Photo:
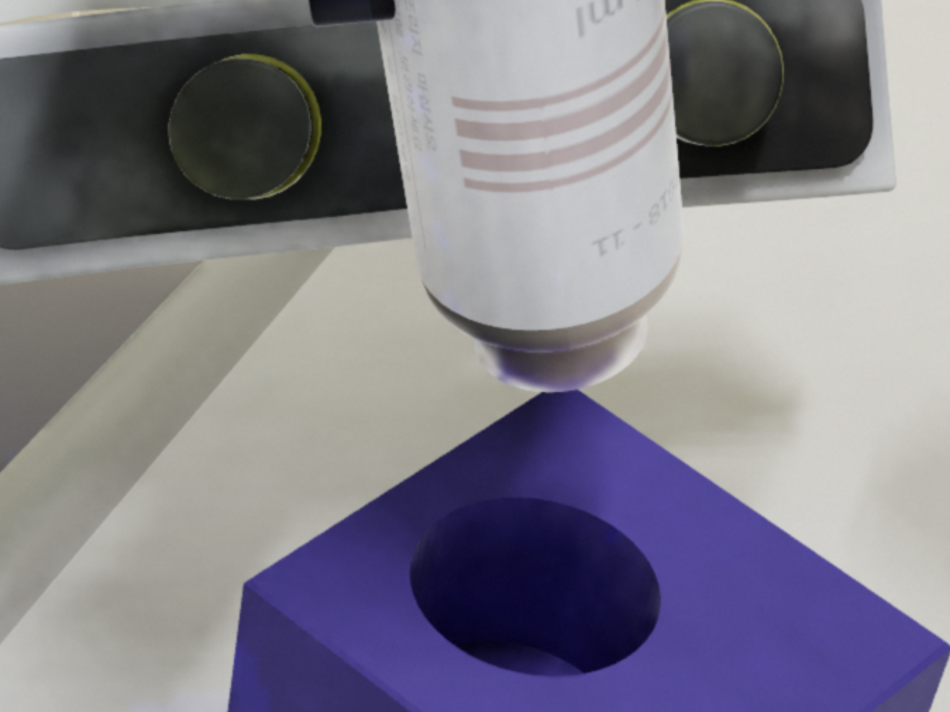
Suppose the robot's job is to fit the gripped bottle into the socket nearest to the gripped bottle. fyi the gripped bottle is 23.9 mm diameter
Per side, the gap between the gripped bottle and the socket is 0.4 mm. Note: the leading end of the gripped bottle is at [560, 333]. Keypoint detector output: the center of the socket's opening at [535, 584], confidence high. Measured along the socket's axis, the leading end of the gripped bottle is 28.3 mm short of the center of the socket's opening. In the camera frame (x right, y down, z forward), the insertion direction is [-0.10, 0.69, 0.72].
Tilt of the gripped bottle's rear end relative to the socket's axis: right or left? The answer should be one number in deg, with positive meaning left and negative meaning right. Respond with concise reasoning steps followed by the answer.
Leading end at [560, 333]
30 mm back along its center line: [526, 66]
If it were straight, that would be at [618, 61]
The difference has a component of 87.8 px left
At about 11.81 px/mm, that's 87.8 / 11.81 = 7.4 mm
Its rear end leans asin(7.4 / 30) = 14° that way, so its leading end points right
Final answer: 14

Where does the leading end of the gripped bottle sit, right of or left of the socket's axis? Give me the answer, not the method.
left

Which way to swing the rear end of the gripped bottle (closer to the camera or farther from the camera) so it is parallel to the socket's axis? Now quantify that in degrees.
farther, 4 degrees

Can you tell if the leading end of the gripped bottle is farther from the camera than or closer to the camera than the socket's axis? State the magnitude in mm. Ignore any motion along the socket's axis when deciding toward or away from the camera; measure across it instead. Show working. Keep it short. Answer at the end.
Leading end at [560, 333], socket at [535, 584]
Gap along the axis ≈ 28.3 mm
Pushed straight in, it lands at [513, 554]
Its miss has a component of 25.2 px farther from the camera
Scale that way ≈ 7.01 px/mm
Offset = 25.2 / 7.01 = 3.6 mm
Final answer: farther, 3.6 mm

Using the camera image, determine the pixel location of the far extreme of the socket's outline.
[552, 501]

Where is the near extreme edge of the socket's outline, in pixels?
[516, 672]

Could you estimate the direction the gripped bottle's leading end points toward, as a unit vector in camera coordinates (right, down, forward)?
[0.16, 0.67, 0.72]

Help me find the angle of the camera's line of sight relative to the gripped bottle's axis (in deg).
49 degrees
